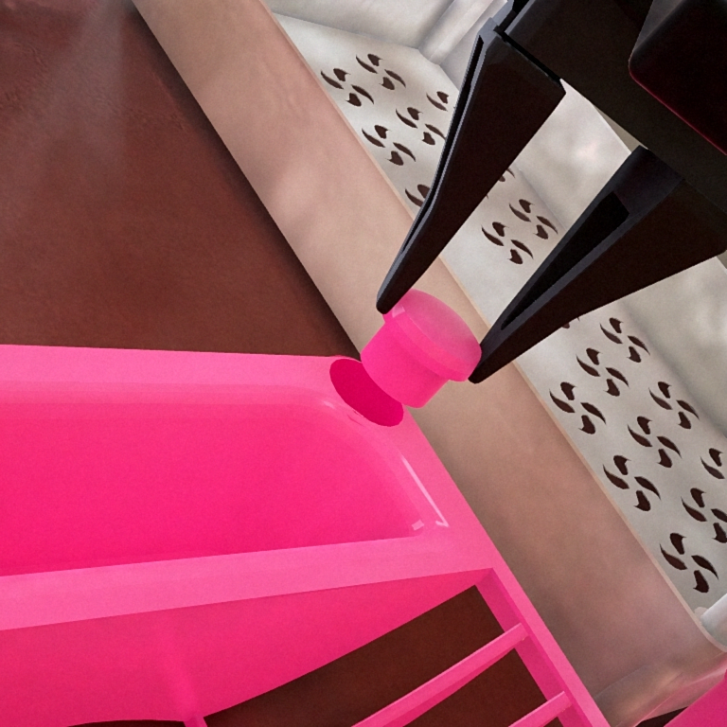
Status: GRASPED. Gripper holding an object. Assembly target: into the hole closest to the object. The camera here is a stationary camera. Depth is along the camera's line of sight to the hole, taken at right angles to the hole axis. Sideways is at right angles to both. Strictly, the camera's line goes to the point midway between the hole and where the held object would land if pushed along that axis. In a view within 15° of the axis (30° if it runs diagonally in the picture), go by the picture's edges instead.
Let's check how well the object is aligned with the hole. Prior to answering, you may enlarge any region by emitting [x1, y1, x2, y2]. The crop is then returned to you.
[270, 290, 480, 500]
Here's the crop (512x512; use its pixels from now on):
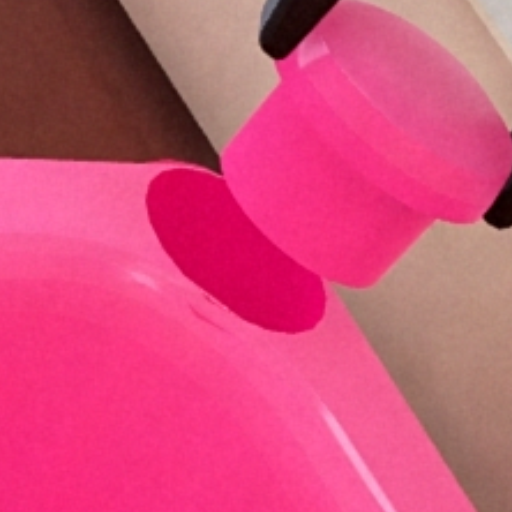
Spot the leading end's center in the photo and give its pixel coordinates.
x=301, y=213
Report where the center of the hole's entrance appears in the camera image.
x=235, y=251
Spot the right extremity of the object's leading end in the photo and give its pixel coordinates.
x=378, y=281
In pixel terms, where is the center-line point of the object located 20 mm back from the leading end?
x=417, y=84
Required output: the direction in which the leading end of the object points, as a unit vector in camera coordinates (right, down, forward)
[-0.60, 0.69, 0.40]
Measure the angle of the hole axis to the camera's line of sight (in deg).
60°
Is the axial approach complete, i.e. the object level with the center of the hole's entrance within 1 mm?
no
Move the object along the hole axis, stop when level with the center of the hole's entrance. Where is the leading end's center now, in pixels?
x=256, y=265
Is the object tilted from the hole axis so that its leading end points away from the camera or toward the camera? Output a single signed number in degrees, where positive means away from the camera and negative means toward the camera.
-6
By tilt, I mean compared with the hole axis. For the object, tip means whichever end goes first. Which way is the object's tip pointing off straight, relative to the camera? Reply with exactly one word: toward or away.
toward
